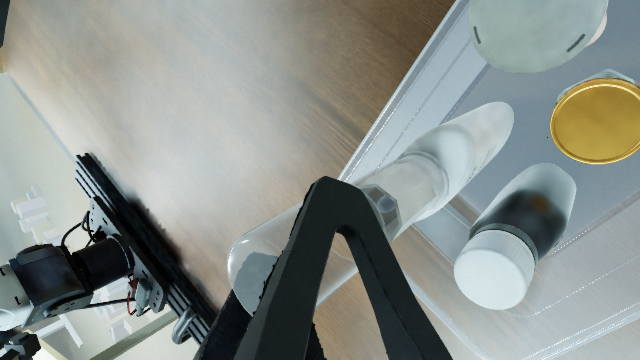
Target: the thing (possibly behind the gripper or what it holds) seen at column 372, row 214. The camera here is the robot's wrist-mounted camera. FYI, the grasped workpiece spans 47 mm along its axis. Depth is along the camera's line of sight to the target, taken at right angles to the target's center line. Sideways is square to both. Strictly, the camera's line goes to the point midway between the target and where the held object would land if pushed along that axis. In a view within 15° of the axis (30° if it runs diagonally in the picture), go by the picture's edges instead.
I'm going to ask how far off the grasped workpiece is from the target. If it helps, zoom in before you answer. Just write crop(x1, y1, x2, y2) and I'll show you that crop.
crop(230, 130, 440, 340)
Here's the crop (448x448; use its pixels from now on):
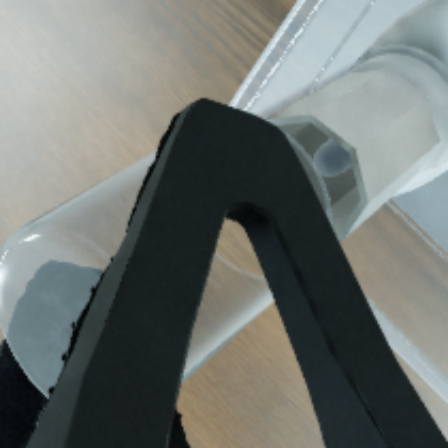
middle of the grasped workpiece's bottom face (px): [250, 199]
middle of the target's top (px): [303, 179]
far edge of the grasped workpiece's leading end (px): [198, 235]
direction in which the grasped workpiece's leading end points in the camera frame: [0.58, -0.29, 0.76]
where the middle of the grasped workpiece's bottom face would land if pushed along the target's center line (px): [285, 175]
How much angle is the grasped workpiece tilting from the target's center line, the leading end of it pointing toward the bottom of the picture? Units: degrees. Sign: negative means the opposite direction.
-1
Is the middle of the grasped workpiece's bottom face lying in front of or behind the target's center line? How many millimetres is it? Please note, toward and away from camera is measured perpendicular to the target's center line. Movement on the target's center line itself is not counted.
2.9 mm behind
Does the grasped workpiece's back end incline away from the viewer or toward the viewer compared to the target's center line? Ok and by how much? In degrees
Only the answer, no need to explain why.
0 deg
